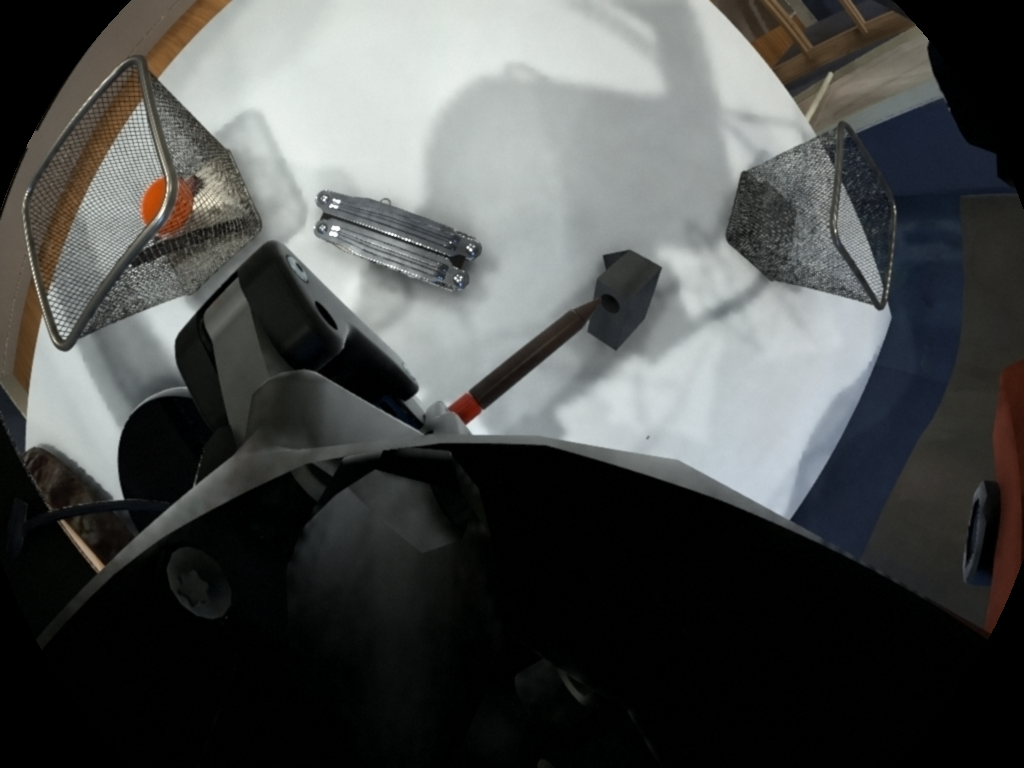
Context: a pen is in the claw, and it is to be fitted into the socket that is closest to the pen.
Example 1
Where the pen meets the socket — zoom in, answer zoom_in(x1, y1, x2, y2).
zoom_in(540, 250, 650, 360)
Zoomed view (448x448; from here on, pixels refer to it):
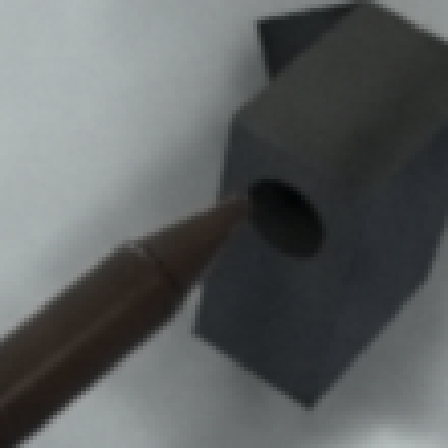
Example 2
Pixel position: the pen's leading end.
[246, 200]
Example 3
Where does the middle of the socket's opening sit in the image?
[284, 219]
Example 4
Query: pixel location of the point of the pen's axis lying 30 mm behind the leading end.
[59, 351]
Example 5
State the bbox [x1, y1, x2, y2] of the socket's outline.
[245, 178, 324, 258]
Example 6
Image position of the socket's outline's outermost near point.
[307, 198]
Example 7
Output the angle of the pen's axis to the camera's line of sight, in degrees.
59°
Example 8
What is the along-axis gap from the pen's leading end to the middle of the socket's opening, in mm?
10.8 mm
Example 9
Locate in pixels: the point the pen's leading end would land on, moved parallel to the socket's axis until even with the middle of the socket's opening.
[296, 153]
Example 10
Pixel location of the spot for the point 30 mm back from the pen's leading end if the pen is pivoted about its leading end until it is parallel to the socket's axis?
[84, 351]
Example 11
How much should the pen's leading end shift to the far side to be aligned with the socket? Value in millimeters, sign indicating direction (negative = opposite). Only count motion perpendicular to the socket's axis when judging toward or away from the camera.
10.0
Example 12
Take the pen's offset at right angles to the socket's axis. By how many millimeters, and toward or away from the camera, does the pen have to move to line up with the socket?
10.0 mm away from the camera.
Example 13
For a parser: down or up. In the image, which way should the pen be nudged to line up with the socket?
down
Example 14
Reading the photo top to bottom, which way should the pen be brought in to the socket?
Toward the bottom
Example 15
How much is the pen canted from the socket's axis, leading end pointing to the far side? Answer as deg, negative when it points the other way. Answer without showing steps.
-9
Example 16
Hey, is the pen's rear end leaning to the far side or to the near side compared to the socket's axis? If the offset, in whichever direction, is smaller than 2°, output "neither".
far side
